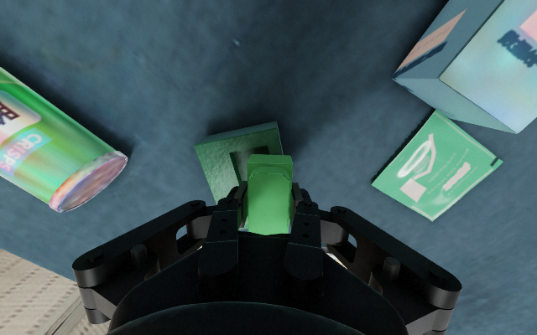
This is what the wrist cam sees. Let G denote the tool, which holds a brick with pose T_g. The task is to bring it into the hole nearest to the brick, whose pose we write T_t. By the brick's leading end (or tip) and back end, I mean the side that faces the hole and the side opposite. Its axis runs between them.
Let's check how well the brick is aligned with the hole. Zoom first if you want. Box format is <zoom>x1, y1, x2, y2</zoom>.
<zoom>200, 90, 350, 240</zoom>
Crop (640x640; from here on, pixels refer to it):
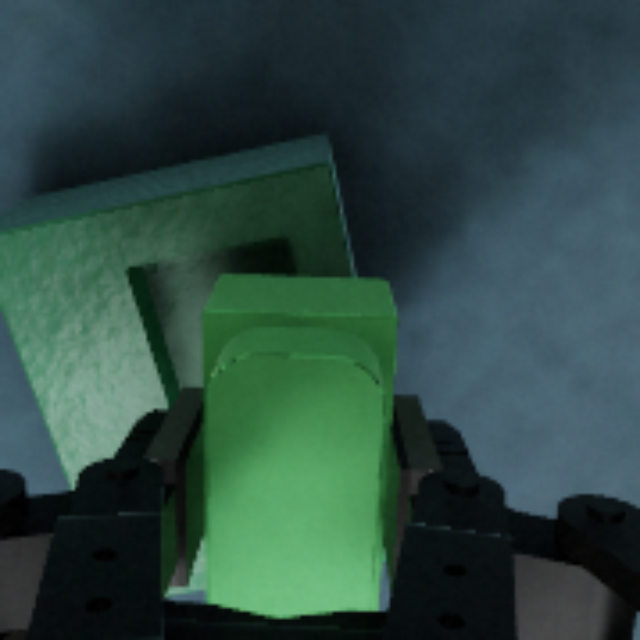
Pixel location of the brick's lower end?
[299, 429]
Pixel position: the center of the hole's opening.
[243, 391]
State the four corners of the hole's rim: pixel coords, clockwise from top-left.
[124, 268], [288, 234], [349, 501], [206, 525]
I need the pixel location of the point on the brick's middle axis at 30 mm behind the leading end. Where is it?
[293, 509]
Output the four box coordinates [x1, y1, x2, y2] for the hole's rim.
[124, 234, 349, 525]
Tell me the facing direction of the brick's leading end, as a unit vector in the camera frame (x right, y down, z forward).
[0.04, -0.33, 0.94]
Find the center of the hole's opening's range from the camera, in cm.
18.2 cm
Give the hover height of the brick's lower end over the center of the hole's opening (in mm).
18.9 mm
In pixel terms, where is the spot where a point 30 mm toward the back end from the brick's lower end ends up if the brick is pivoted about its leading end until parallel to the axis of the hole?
[296, 519]
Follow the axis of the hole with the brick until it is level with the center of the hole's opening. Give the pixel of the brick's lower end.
[300, 386]
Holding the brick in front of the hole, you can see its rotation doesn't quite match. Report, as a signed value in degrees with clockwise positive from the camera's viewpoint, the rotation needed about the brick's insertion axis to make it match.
-13.6 degrees
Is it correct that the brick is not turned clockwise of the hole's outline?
No
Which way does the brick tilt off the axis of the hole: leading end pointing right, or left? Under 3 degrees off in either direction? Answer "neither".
neither
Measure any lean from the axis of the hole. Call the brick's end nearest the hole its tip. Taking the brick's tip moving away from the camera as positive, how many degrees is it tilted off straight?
3.7°
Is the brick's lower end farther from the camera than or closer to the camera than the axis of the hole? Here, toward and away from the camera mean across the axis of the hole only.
Closer
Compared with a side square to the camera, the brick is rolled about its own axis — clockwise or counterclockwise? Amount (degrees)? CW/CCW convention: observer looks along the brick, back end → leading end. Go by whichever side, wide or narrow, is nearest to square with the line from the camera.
Counterclockwise, 2.2 degrees
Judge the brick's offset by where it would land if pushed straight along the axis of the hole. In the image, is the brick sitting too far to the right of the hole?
Yes
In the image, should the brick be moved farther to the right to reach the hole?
No
